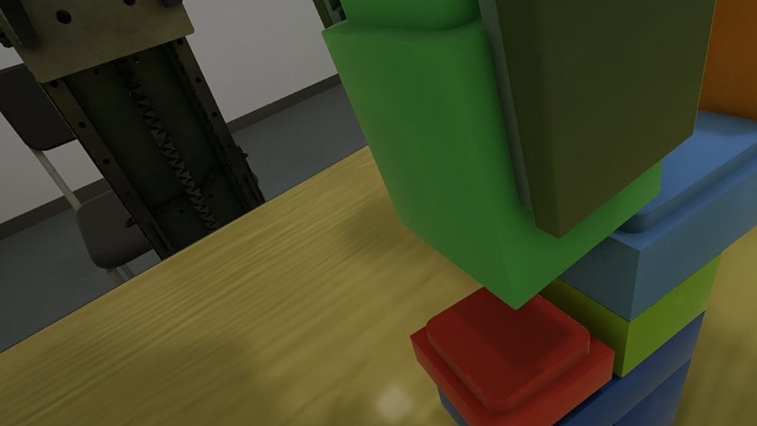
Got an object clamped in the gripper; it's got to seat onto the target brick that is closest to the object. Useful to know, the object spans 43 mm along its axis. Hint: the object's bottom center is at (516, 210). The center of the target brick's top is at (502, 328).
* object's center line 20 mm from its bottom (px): (496, 112)
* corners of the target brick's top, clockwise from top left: (419, 323), (506, 269), (598, 335), (496, 409)
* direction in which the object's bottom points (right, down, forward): [0.33, 0.74, 0.59]
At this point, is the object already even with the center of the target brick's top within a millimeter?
no
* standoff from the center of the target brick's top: 30.3 mm
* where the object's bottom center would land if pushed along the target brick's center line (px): (522, 321)
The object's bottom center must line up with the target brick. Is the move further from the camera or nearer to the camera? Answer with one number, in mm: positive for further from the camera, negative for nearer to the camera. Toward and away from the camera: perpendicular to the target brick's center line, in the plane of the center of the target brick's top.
-1.9
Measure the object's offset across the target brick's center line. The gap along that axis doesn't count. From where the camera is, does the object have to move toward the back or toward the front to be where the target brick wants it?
front
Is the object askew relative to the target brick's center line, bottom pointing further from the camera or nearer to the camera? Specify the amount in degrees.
5° further
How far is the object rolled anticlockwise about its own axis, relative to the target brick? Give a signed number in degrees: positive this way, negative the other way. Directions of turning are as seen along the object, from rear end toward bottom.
1
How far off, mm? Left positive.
-4.4 mm
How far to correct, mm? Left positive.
4.4 mm
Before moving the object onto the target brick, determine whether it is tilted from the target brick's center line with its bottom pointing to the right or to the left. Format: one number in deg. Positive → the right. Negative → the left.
6
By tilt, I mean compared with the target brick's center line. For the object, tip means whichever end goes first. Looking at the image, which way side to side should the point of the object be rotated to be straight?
Left
